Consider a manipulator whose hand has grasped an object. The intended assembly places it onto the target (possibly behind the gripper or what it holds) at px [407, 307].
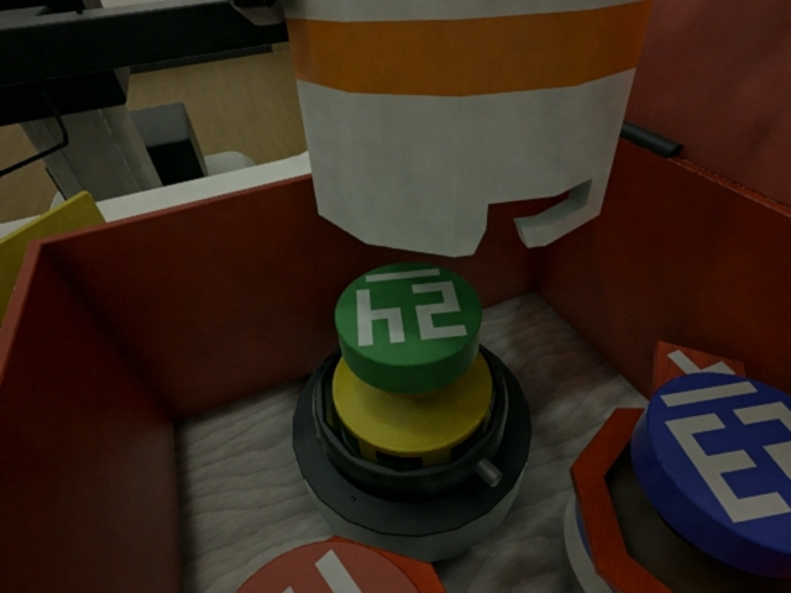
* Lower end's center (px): (453, 183)
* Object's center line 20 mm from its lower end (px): (456, 89)
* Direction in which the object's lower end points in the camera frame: [0.05, 0.80, 0.60]
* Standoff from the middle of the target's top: 0.0190 m
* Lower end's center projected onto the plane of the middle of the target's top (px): (451, 250)
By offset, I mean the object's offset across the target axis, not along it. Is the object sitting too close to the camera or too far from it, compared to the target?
Too far
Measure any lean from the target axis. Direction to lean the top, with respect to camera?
Toward the camera.
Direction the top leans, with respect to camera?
Away from the camera.
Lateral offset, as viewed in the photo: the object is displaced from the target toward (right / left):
Right
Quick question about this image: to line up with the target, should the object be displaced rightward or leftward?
It should be displaced leftward.
